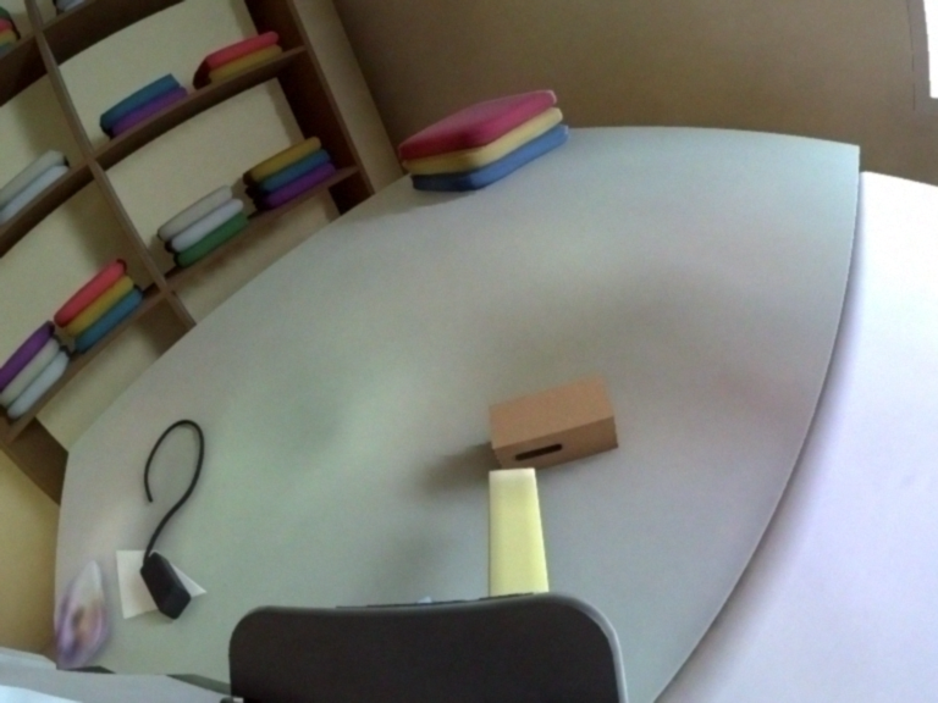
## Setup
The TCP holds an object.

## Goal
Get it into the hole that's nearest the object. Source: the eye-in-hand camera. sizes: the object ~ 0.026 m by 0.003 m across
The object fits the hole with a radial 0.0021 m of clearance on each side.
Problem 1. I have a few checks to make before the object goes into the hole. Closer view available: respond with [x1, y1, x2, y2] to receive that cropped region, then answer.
[330, 330, 610, 610]
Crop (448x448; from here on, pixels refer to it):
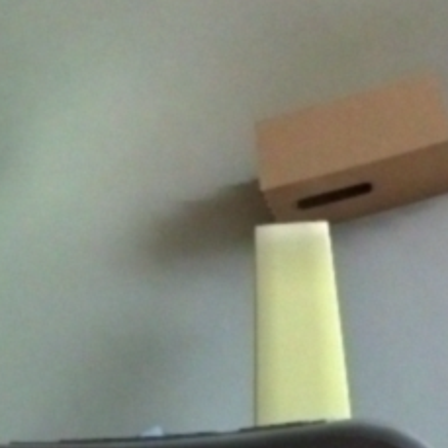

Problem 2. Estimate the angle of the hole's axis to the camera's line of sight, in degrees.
52

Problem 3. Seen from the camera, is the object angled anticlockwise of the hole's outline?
No

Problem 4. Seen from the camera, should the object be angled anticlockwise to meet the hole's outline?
Yes

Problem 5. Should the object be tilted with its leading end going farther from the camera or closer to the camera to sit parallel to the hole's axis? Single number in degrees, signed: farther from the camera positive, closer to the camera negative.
-12

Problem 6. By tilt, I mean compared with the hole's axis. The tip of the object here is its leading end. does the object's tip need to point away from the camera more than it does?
no

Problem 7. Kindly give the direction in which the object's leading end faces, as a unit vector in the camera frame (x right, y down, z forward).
[0.03, -0.44, 0.90]

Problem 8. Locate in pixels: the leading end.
(290, 226)

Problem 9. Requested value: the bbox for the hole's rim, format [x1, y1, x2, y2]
[294, 180, 373, 211]

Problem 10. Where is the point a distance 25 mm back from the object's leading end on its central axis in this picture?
(294, 276)

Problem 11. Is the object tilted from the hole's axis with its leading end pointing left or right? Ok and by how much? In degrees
2 degrees right

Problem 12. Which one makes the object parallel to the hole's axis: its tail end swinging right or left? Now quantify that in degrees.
2 degrees right

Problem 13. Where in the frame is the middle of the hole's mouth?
(334, 196)

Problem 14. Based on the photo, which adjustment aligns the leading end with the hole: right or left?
Right

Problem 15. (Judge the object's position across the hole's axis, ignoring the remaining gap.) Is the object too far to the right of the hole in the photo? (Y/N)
N

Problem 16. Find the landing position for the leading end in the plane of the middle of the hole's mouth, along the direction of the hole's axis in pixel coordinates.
(285, 185)

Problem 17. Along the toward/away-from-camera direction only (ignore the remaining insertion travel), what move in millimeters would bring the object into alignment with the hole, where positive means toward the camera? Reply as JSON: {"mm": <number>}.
{"mm": -11.2}

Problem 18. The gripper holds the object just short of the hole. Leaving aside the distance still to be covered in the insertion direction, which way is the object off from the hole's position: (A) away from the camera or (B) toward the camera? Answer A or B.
B
